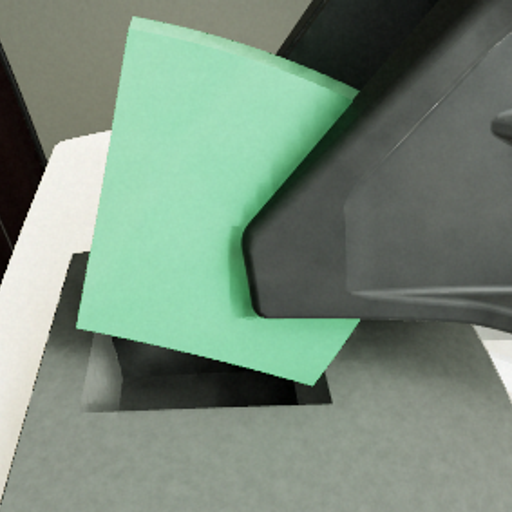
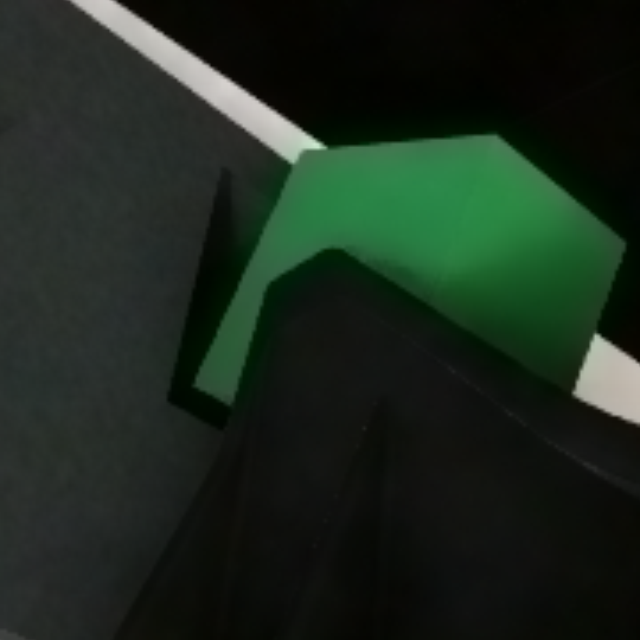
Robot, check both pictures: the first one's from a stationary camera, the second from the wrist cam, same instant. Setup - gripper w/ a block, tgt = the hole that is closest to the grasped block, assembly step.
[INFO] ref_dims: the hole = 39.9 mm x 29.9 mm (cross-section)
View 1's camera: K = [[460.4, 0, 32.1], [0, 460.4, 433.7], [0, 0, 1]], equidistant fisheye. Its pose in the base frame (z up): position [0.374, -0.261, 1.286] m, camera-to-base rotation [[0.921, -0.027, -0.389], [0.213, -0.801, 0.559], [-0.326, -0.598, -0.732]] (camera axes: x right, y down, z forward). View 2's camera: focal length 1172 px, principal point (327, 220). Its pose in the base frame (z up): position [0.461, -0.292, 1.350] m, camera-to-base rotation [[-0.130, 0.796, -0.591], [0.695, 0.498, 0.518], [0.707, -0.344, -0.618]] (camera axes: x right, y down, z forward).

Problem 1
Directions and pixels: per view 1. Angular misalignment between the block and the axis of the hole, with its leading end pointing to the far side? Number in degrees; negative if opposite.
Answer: 1

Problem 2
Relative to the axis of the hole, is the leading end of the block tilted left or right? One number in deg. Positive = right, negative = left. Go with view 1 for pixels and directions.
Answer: -23
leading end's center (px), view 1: (198, 299)
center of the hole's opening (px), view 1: (202, 341)
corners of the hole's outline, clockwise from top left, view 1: (100, 299), (298, 285), (332, 404), (78, 413)
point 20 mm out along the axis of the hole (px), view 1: (189, 239)
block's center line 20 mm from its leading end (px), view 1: (240, 189)
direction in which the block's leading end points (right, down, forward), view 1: [-0.07, 0.55, 0.83]
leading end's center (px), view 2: (316, 307)
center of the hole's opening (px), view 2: (273, 323)
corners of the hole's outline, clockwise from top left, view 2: (222, 165), (358, 261), (326, 488), (166, 401)
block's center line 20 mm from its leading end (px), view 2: (407, 316)
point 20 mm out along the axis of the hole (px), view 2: (372, 280)
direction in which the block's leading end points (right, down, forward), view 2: [-0.59, 0.00, 0.81]
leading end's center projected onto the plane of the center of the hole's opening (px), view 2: (274, 325)
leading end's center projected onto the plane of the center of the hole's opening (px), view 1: (203, 340)
